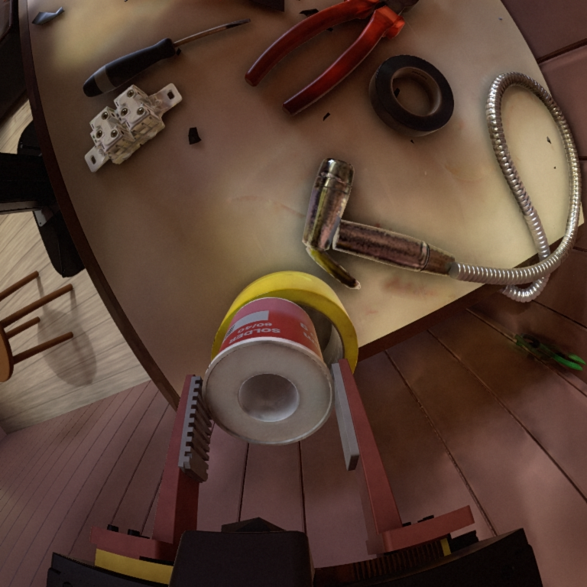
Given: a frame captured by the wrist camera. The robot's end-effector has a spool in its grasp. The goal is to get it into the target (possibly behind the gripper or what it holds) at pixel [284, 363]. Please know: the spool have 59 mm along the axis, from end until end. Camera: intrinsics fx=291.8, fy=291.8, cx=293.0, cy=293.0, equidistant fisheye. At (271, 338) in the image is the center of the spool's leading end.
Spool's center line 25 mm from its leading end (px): (270, 360)
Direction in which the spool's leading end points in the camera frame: [-0.04, -0.29, 0.96]
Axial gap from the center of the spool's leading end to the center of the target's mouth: 11.9 mm
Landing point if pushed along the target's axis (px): (272, 330)
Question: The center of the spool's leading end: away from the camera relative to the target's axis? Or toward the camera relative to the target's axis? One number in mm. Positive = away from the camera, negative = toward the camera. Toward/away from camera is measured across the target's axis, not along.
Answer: -22.9
